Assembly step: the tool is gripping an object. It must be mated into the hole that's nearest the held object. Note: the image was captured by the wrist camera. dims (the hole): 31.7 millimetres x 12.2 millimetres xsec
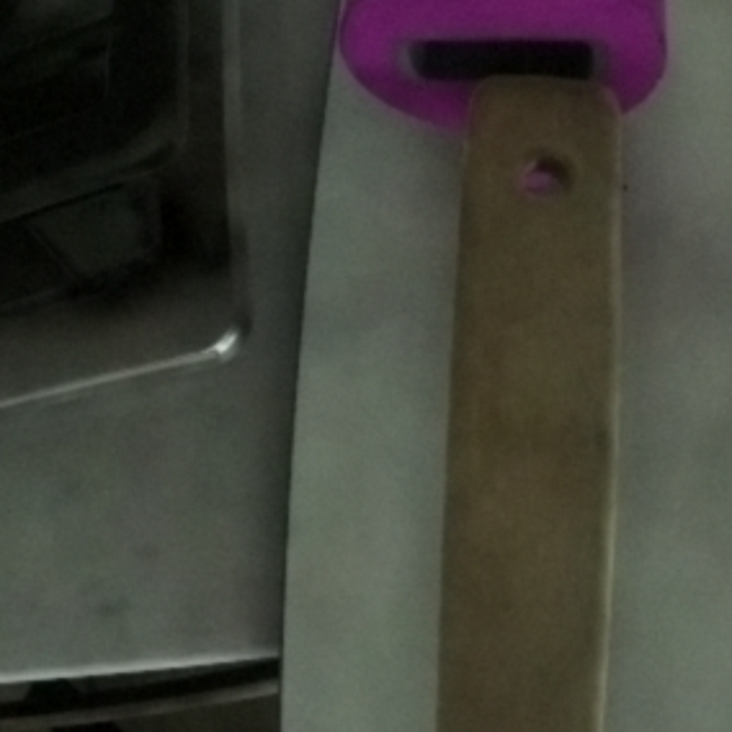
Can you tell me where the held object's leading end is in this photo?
(545, 81)
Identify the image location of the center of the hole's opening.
(501, 60)
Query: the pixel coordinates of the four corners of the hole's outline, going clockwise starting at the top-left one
(403, 42), (594, 42), (594, 81), (416, 80)
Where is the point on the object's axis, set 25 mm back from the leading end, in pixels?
(541, 209)
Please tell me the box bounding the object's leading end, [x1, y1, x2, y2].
[482, 69, 608, 94]
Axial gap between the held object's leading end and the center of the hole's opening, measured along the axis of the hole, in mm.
1.6 mm
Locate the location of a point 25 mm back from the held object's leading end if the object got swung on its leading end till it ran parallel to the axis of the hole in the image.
(538, 210)
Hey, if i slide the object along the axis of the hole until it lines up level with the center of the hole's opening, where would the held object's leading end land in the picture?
(546, 74)
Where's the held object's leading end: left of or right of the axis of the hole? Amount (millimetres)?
7.8 mm right
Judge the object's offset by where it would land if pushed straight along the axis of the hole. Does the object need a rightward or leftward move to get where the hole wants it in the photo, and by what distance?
Leftward, 7.8 mm
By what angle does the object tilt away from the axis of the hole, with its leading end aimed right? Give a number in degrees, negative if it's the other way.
-1
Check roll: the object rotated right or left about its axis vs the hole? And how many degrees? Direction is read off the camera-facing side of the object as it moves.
7° right
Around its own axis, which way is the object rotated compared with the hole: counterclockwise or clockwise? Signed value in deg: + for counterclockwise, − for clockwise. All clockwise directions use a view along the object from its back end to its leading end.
-7
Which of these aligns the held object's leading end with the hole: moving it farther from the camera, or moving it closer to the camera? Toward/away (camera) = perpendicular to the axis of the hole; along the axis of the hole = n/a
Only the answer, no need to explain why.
Closer
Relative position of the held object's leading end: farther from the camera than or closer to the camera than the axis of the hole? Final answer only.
Farther
